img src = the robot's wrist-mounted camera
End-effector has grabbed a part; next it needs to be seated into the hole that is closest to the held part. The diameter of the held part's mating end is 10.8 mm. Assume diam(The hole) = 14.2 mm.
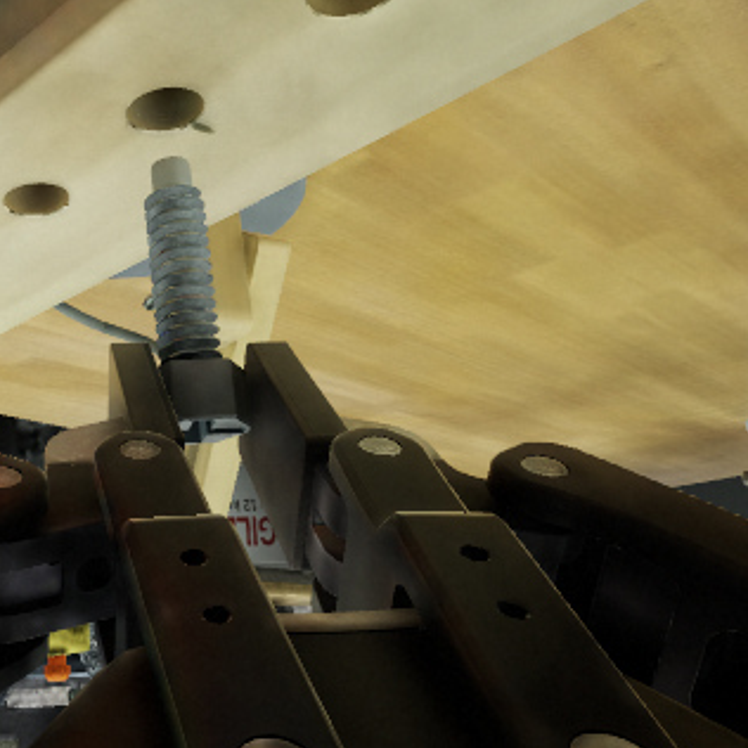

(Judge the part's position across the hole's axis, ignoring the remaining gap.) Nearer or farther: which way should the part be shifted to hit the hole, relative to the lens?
Nearer
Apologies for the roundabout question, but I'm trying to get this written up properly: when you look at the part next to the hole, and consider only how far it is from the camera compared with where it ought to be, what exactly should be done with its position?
Move it closer to the camera
